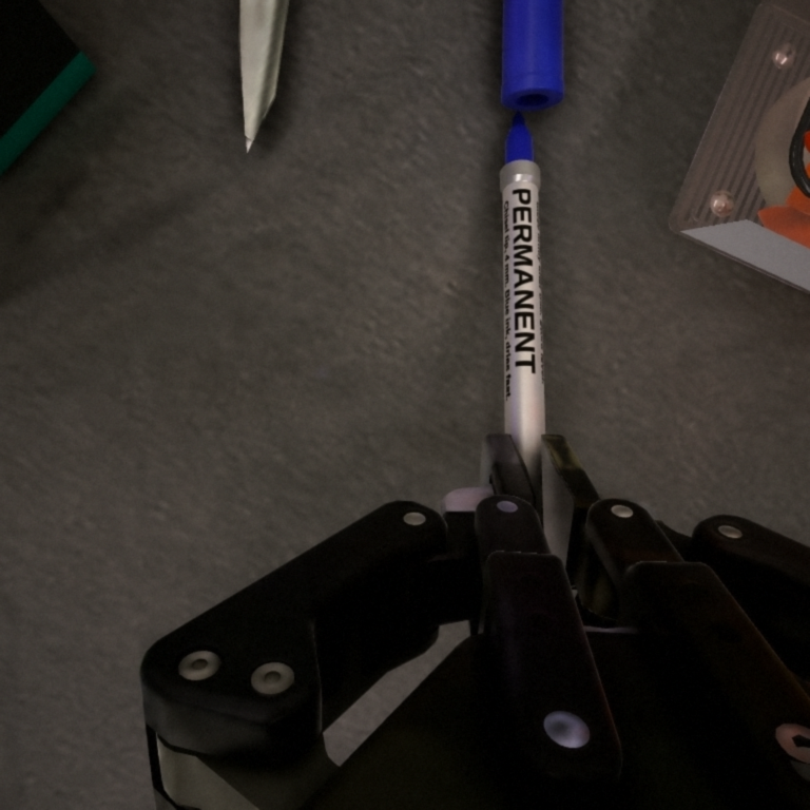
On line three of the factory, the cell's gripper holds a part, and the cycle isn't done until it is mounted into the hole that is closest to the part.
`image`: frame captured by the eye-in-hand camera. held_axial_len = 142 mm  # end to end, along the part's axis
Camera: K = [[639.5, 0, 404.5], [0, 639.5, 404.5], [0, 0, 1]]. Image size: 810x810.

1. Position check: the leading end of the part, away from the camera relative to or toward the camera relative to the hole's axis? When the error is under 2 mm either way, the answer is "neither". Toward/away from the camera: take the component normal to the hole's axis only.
away
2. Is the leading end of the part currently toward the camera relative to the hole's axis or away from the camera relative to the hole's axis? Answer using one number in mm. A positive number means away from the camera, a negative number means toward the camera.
4
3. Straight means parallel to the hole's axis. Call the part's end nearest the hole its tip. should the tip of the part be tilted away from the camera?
no
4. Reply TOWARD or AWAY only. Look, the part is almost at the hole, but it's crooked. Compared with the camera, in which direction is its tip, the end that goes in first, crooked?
AWAY
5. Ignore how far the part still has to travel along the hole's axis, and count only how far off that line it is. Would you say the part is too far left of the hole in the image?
Yes
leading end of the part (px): [518, 113]
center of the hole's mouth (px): [532, 100]
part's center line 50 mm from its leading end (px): [520, 250]
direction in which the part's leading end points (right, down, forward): [0.04, -0.95, 0.32]
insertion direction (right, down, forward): [-0.01, -1.00, -0.10]
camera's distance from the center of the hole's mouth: 22.2 cm
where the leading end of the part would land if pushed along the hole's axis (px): [518, 106]
